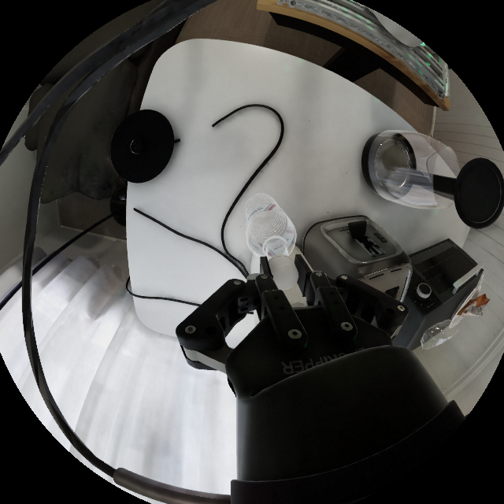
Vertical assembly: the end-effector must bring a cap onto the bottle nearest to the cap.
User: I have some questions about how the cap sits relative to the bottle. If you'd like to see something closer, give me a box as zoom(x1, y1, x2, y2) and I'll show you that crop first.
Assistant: zoom(240, 210, 340, 310)
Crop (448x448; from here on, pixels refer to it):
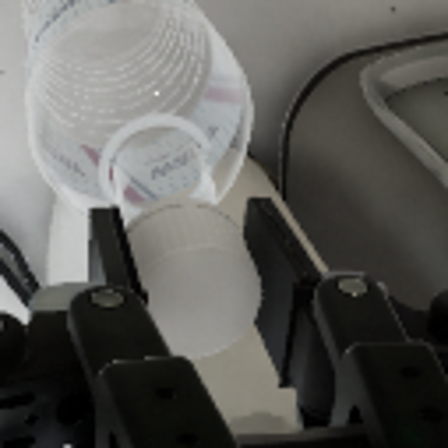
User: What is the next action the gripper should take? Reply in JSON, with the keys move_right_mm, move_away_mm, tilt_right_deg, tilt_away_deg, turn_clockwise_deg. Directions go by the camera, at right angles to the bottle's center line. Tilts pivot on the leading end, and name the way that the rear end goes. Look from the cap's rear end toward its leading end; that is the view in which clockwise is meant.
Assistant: {"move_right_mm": 1.6, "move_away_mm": -1.6, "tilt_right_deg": 0, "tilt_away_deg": 0, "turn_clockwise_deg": 0}
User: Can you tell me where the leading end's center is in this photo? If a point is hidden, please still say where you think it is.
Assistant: (178, 256)
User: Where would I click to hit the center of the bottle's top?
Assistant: (168, 202)
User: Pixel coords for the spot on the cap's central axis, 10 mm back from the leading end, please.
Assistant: (187, 283)
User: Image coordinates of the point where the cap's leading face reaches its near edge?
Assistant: (160, 202)
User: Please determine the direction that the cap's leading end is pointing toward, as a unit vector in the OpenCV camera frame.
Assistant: [-0.05, -0.46, 0.89]
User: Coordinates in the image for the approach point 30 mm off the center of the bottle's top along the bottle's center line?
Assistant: (193, 276)
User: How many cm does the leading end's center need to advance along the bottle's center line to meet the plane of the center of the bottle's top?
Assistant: 1.92 cm
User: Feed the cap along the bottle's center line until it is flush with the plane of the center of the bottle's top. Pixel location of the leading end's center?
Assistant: (163, 210)
